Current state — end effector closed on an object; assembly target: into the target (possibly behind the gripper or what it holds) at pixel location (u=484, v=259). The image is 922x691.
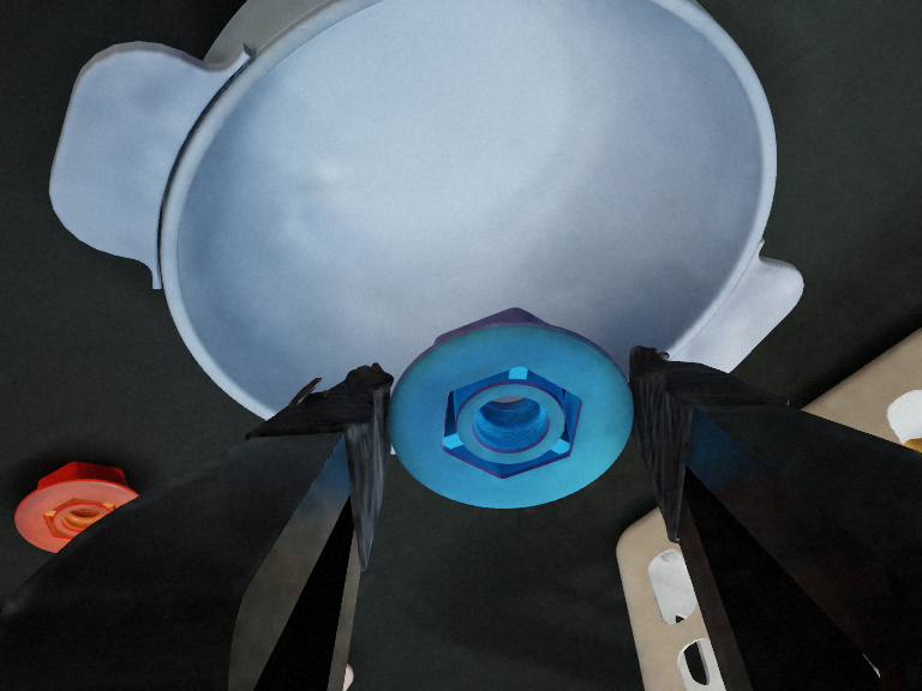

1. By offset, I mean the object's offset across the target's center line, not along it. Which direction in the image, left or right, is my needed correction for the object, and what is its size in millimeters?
Right, 3.1 mm
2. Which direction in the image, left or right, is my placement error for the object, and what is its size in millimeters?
Left, 3.1 mm
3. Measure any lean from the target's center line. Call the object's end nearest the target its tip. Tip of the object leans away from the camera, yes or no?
Yes
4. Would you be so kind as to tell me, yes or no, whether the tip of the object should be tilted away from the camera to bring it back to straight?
No
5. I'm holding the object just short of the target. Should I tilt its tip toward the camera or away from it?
Toward the camera.
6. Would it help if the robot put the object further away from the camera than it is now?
Yes
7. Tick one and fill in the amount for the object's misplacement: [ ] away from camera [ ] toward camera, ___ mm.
Toward camera, 9.8 mm
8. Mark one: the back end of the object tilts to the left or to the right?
left
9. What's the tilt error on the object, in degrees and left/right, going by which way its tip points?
8° right
